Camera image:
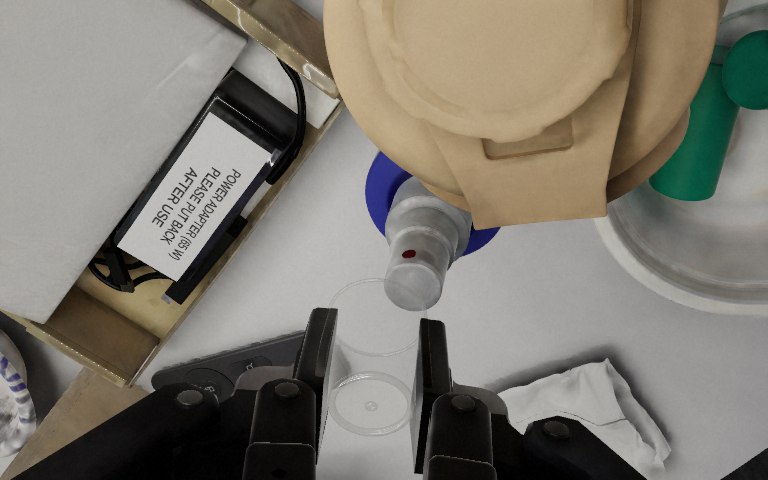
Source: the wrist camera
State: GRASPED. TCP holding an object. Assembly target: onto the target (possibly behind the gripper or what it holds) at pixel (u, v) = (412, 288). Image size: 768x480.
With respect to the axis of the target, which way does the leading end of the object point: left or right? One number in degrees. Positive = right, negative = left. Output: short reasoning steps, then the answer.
Leading end at [377, 317]
30 mm back along its center line: [371, 397]
If it were straight, that would be at [353, 394]
The difference has a component of 18.1 px right
At about 4.15 px/mm, that's 18.1 / 4.15 = 4.4 mm
Its rear end leans asin(4.4 / 30) = 8° that way, so its leading end points left
Final answer: -8
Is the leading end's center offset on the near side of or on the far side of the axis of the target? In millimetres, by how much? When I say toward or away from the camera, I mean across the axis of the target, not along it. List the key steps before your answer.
Leading end at [377, 317], target at [412, 288]
Gap along the axis ≈ 18.4 mm
Pushed straight on, it lands at [389, 279]
Its miss has a component of 2.8 px to the near side
Scale that way ≈ 2.73 px/mm
Offset = 2.8 / 2.73 = 1.0 mm
Final answer: 1.0 mm to the near side
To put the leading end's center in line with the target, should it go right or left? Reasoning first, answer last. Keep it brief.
Leading end at [377, 317], target at [412, 288]
Gap along the axis ≈ 18.4 mm
Pushed straight on, it lands at [389, 279]
Its miss has a component of 24.9 px left
Scale that way ≈ 3.41 px/mm
Offset = 24.9 / 3.41 = 7.3 mm
Final answer: right
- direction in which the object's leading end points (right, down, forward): [0.04, -0.55, 0.83]
